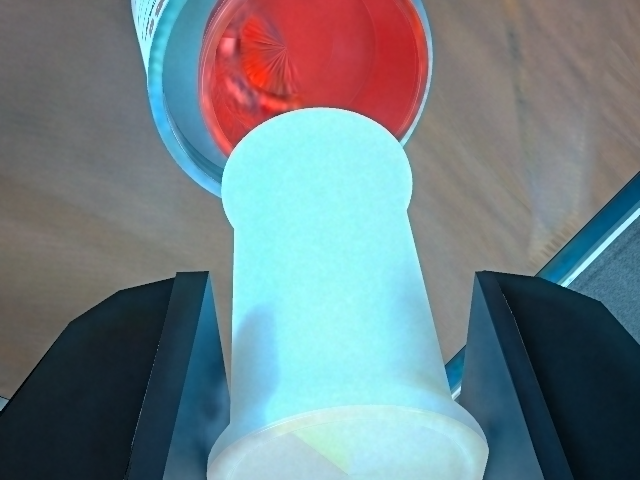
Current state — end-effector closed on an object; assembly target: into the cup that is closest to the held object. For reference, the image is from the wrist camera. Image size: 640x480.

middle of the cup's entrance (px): [319, 84]
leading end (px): [316, 187]
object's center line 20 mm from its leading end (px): [327, 280]
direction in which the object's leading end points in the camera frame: [-0.07, -0.68, 0.73]
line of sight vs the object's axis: 38.9°
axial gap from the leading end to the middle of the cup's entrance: 34.2 mm
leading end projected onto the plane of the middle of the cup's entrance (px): [268, 109]
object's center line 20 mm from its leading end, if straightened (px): [359, 255]

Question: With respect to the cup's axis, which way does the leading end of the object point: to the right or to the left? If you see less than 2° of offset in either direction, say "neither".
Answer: right

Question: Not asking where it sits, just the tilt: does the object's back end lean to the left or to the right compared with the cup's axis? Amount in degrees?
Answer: 12.1° left

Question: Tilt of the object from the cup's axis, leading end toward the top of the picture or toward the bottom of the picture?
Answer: up

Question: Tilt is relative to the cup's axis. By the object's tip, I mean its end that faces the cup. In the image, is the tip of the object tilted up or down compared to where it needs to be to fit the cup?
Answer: up

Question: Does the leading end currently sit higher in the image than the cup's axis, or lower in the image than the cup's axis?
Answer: lower
